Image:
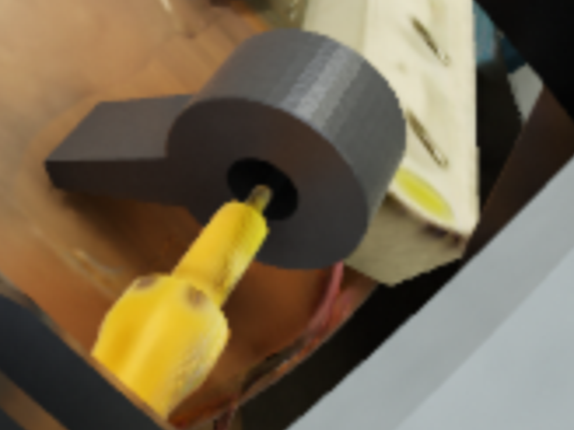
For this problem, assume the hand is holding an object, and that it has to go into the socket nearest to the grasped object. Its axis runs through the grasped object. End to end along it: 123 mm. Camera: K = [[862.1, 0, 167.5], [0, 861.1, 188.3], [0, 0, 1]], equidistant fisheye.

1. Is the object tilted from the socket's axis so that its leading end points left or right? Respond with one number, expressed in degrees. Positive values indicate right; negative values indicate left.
0
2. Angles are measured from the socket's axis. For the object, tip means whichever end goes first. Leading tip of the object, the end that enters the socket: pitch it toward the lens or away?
Toward the lens
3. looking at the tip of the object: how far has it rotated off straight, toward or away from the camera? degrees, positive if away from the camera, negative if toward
+4°
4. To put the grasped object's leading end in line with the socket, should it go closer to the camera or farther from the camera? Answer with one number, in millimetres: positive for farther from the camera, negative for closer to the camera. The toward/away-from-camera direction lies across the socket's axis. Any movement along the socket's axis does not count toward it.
-0.1
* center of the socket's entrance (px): (262, 190)
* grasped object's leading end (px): (263, 192)
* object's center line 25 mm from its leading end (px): (214, 265)
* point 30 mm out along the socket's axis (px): (198, 284)
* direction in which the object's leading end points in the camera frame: [0.46, -0.58, 0.67]
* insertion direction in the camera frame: [0.48, -0.62, 0.61]
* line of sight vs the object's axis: 44°
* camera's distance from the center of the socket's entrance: 18.9 cm
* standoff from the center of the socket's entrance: 0.3 mm
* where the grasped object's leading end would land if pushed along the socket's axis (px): (263, 191)
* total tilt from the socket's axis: 4°
